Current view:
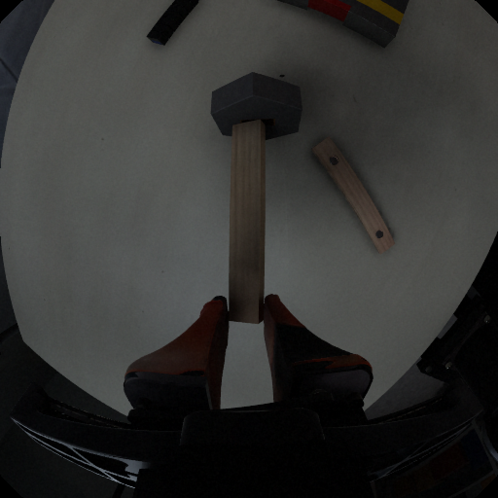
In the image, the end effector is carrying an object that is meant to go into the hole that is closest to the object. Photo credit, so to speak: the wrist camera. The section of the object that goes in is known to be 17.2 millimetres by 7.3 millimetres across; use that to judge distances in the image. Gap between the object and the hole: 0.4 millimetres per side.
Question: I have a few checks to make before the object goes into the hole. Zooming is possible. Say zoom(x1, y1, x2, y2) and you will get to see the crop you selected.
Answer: zoom(160, 80, 330, 250)
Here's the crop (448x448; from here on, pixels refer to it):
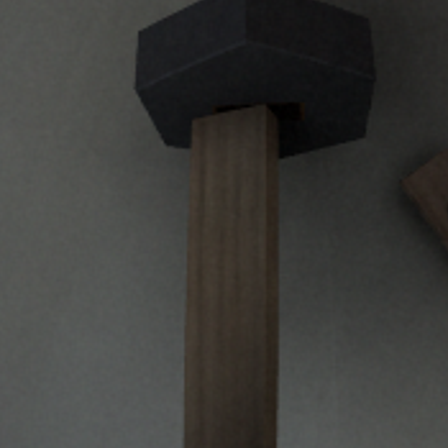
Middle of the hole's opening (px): (259, 113)
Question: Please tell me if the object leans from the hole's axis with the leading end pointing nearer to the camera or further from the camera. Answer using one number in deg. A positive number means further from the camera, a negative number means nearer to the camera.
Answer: 1.4
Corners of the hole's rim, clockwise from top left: (215, 106), (300, 102), (301, 120), (220, 123)
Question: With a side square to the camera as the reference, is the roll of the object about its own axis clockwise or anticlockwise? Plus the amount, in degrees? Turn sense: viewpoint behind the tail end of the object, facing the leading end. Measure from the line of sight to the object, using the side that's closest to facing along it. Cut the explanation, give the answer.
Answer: Anticlockwise, 25.1 degrees
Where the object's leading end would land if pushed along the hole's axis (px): (234, 112)
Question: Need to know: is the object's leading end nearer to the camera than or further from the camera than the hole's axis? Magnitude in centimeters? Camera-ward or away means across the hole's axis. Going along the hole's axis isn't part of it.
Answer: Nearer, 0.02 cm
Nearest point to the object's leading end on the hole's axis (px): (259, 118)
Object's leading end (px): (234, 118)
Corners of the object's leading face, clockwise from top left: (191, 119), (265, 102), (278, 118), (206, 132)
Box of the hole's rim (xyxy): [215, 102, 301, 123]
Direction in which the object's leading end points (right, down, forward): [0.01, -1.00, -0.01]
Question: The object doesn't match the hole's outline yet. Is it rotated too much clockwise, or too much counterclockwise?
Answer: It's rotated too much counterclockwise.
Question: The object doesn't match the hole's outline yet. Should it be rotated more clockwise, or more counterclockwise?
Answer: It should be rotated more clockwise.
